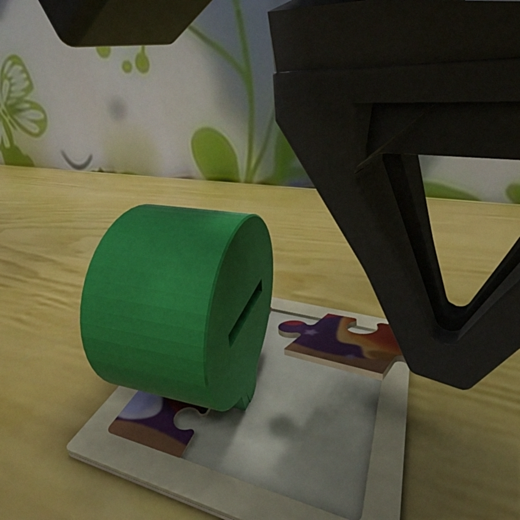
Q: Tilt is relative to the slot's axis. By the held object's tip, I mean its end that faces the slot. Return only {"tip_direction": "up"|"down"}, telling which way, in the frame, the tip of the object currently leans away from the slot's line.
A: {"tip_direction": "up"}
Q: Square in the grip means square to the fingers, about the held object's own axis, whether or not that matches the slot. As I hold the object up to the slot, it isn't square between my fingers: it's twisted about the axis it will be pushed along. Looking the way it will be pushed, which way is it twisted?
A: Clockwise
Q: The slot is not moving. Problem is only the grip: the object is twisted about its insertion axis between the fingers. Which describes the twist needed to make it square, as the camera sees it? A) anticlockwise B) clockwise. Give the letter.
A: A
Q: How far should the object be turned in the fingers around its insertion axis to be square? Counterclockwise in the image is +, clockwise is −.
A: 10.8°
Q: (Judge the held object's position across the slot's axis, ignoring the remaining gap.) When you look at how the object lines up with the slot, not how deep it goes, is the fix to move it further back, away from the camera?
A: No
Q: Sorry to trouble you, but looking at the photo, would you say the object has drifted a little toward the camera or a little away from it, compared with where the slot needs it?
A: away
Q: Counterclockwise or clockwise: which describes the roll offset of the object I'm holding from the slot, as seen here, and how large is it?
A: Clockwise, 12.5°.
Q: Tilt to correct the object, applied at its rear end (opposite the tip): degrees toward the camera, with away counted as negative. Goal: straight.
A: -18.9°
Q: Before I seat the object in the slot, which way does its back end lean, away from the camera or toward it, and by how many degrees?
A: Toward the camera, by 18.9 degrees.
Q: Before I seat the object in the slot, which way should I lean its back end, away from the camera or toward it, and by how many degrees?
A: Away from the camera, by 18.9 degrees.
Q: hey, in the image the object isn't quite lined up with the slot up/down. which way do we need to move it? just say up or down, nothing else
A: up
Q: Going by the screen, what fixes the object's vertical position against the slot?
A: Bring it higher
